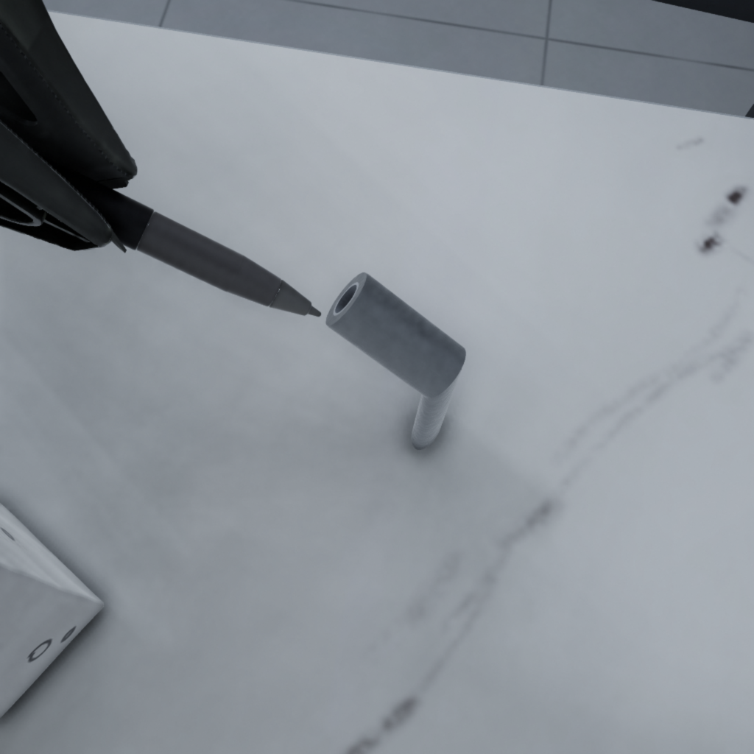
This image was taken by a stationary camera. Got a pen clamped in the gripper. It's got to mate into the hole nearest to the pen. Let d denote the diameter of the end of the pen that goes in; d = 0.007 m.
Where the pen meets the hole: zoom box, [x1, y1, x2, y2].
[170, 150, 400, 380]
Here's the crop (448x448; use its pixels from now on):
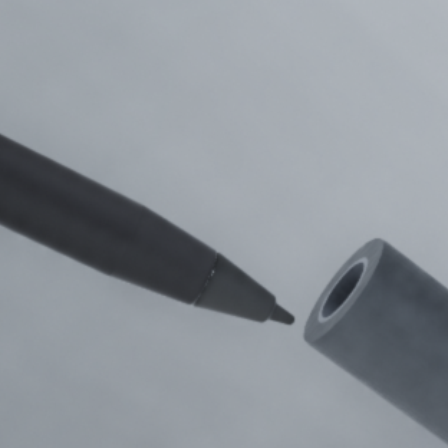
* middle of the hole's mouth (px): (342, 289)
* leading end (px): (294, 322)
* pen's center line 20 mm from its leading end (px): (141, 248)
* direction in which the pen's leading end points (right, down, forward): [0.86, 0.40, 0.31]
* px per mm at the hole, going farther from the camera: 2.1
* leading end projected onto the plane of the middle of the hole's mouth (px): (312, 335)
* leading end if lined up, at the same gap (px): (324, 276)
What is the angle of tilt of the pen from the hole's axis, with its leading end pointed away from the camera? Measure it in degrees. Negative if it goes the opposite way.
-1
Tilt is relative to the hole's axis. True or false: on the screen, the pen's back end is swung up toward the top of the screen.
False
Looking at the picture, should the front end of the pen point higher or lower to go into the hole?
lower
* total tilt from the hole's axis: 10 degrees
